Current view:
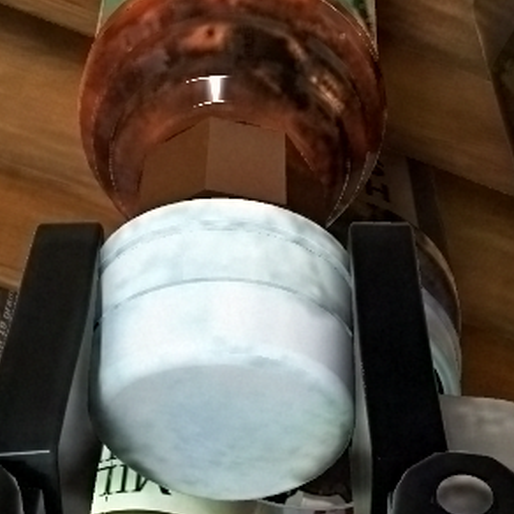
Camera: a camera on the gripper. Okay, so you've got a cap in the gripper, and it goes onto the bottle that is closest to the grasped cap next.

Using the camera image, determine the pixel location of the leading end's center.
(225, 283)
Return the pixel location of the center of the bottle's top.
(224, 275)
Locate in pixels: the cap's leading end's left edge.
(91, 279)
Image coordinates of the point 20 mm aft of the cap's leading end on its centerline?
(220, 437)
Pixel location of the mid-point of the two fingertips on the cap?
(227, 289)
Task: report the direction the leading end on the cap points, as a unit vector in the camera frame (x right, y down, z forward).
[-0.02, -0.69, 0.73]
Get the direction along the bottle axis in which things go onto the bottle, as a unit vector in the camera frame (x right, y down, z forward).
[-0.02, -0.51, 0.86]
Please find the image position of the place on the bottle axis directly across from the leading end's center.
(222, 312)
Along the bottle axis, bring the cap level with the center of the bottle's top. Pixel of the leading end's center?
(227, 247)
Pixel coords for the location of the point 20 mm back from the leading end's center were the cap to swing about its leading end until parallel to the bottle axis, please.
(220, 407)
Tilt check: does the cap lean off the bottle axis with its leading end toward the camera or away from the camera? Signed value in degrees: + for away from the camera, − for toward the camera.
-13
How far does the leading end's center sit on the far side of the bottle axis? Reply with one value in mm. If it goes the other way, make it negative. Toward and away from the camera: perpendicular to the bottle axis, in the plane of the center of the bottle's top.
-4.0
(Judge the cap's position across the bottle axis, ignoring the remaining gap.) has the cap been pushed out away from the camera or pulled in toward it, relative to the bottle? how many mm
pulled in toward the camera, 4.0 mm
